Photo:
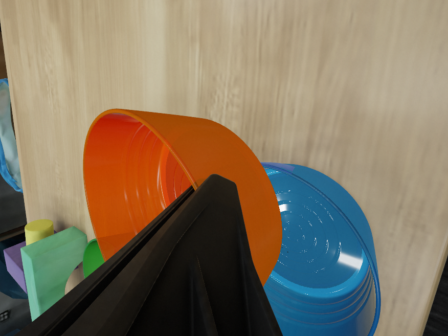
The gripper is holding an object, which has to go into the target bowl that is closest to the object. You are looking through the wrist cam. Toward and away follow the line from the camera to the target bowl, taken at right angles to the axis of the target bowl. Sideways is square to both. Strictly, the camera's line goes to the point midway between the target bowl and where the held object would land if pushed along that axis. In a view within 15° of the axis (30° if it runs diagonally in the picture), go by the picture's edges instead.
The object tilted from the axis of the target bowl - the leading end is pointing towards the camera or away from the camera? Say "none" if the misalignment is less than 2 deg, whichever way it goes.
Towards
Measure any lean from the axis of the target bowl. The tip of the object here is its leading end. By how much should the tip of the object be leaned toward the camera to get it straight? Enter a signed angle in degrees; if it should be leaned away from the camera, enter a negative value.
-8°
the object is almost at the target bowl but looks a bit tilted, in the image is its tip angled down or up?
its tip is angled down.
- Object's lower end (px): [210, 200]
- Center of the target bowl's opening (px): [261, 262]
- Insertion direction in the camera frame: [0.66, -0.19, 0.73]
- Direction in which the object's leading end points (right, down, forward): [0.75, -0.22, 0.62]
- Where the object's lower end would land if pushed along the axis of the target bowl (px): [226, 192]
